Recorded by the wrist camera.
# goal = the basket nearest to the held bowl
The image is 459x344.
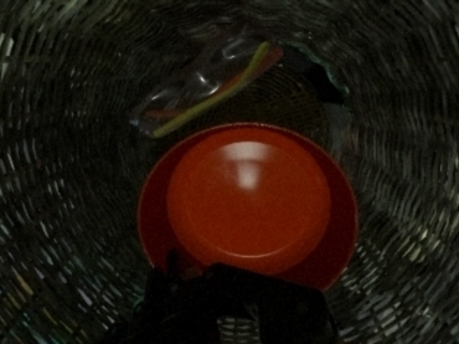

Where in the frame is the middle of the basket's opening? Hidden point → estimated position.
[247, 154]

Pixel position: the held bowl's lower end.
[248, 203]

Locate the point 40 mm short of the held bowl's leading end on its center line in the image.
[246, 237]

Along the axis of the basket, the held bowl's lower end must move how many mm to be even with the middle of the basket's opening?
Hard to tell from this far: roughly 4 to 21 mm. A closer look would settle it.

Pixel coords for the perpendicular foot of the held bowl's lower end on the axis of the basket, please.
[247, 157]

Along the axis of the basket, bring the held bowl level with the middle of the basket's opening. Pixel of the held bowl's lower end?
[248, 198]

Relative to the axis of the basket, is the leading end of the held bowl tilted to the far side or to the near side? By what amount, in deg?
Far side, 4°

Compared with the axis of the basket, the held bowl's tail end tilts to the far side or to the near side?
Near side

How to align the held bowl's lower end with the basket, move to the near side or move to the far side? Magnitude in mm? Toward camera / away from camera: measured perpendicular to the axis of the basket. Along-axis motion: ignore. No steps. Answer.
Near side, 31.7 mm

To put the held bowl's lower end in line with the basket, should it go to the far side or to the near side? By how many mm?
Near side, 31.7 mm

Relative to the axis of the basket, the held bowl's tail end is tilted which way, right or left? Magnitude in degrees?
Left, 1°
